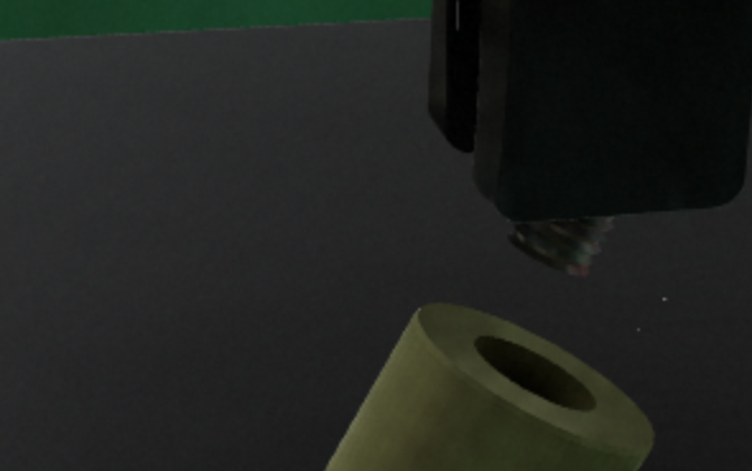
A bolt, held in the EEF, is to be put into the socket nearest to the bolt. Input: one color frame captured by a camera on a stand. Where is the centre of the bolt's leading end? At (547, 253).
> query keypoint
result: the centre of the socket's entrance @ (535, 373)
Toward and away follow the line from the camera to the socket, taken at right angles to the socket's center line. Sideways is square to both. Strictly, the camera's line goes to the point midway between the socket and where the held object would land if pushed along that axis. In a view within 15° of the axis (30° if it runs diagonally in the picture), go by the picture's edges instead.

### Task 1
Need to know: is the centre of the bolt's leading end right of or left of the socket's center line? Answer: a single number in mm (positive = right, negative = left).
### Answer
-4
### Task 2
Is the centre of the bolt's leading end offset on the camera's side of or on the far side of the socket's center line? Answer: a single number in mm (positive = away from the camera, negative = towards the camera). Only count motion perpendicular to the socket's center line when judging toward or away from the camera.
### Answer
8
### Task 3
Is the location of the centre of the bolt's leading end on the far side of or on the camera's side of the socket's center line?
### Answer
far side
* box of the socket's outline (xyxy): [474, 336, 596, 411]
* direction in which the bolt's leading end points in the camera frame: [-0.35, 0.86, 0.36]
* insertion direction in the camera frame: [-0.39, 0.85, 0.36]
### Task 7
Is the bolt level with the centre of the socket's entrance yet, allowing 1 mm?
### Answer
no
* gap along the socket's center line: 8 mm
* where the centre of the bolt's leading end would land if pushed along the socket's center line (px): (504, 327)
